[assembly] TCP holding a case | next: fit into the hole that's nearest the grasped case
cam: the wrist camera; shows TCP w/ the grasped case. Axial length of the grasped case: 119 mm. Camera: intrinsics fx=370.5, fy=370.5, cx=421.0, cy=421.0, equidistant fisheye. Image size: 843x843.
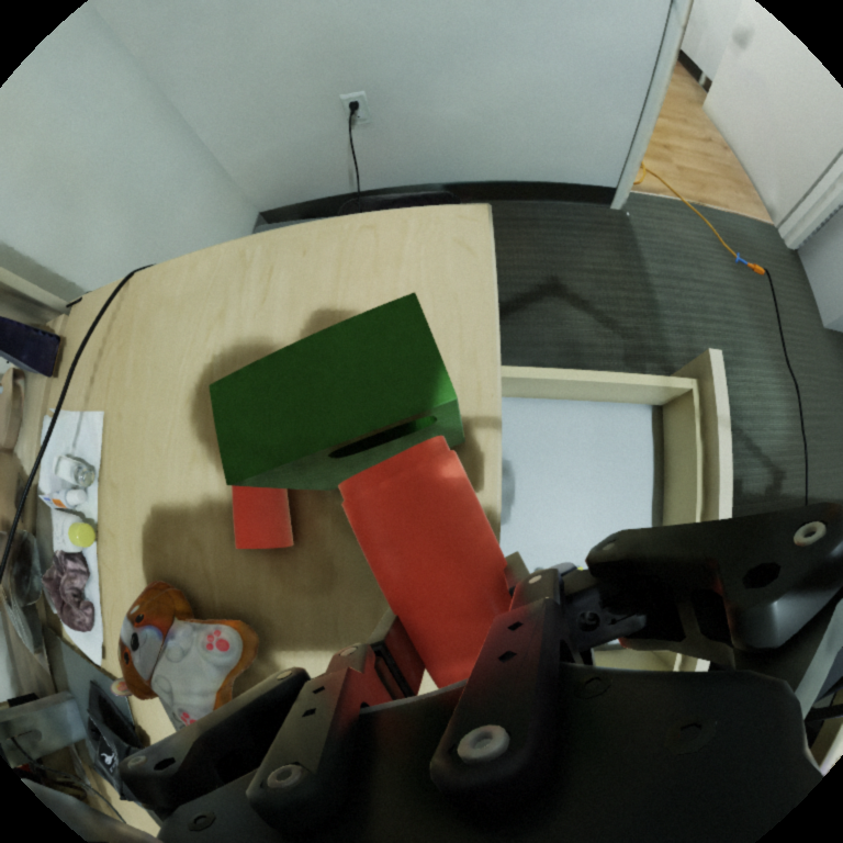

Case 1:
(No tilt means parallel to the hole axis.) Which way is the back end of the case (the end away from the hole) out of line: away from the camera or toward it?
Toward it

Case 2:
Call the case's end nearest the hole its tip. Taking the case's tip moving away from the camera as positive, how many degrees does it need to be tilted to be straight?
-2°

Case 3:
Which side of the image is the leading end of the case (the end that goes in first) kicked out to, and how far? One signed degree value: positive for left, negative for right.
6°

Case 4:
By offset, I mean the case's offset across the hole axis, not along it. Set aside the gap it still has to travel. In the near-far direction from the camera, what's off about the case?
It's too near the camera.
